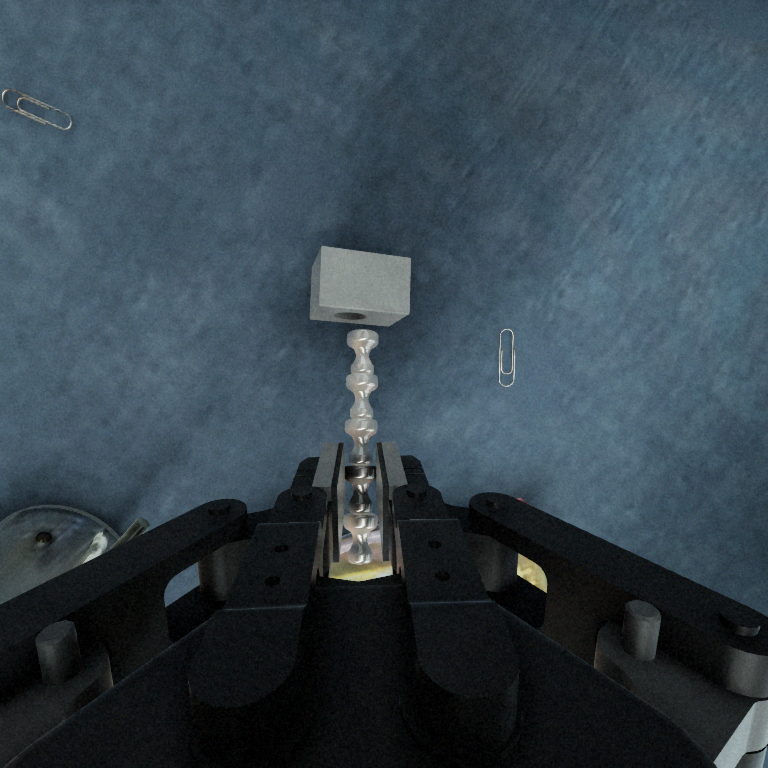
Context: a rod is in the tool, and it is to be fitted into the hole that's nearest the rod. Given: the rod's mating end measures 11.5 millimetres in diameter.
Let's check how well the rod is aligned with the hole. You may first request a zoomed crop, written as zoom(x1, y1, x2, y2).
zoom(280, 290, 440, 450)
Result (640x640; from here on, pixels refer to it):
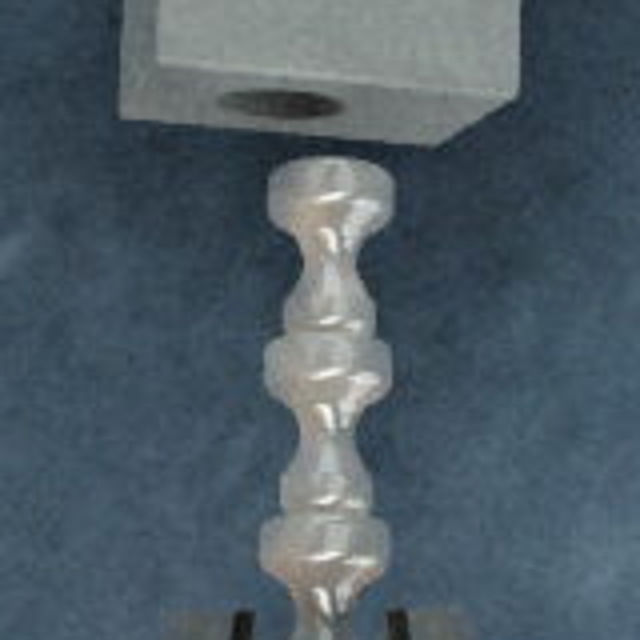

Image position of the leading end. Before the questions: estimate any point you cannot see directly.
(331, 173)

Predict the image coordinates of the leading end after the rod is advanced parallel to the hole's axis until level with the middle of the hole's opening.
(333, 105)

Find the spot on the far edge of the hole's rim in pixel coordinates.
(281, 118)

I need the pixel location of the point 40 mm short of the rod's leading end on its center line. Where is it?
(325, 610)

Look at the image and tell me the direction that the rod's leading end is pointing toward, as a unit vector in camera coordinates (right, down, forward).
[0.00, -0.98, 0.20]

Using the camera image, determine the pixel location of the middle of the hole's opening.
(281, 104)

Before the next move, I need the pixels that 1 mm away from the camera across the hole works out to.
2.3

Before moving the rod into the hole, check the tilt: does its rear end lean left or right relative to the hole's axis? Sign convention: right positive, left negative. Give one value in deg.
1

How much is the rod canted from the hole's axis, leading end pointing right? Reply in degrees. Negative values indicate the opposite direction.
-1

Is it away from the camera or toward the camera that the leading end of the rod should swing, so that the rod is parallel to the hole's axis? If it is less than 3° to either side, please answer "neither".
toward
